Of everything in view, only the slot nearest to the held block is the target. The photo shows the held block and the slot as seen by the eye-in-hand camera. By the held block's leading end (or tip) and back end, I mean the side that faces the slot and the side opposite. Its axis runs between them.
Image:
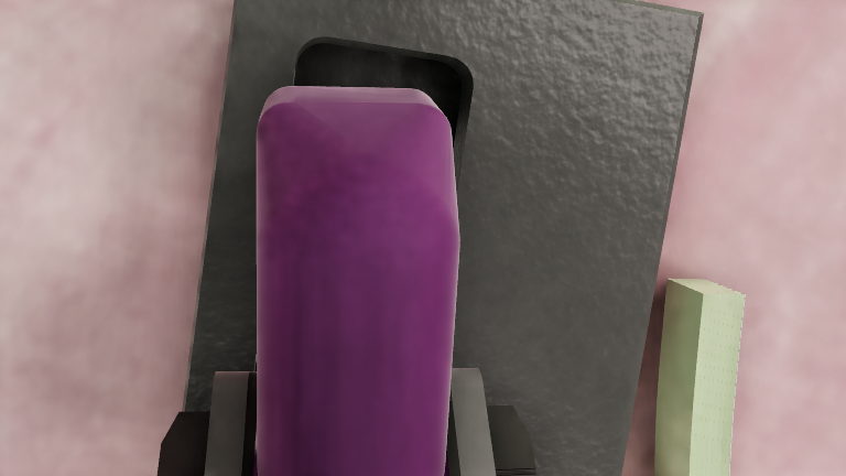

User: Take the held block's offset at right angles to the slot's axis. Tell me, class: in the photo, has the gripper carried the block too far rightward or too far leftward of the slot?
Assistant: It has carried it too far leftward.
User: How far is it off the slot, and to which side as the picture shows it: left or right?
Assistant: 2.9 mm to the left
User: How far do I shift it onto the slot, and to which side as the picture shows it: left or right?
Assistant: 2.9 mm to the right
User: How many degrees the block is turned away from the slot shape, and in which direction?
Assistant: 7° counterclockwise
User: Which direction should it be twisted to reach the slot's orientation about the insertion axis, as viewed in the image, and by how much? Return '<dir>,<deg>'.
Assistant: clockwise,7
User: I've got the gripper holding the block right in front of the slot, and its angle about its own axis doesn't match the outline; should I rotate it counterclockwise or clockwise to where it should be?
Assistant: Rotate it 7° clockwise.
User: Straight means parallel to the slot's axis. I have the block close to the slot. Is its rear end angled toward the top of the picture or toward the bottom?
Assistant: Bottom
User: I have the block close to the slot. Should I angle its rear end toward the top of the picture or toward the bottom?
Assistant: Top
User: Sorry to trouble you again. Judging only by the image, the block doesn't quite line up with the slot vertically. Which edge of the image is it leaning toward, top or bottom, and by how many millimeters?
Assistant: Bottom, 5.6 mm
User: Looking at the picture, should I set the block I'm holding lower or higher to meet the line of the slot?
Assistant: higher
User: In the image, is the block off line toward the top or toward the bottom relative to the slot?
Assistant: Toward the bottom
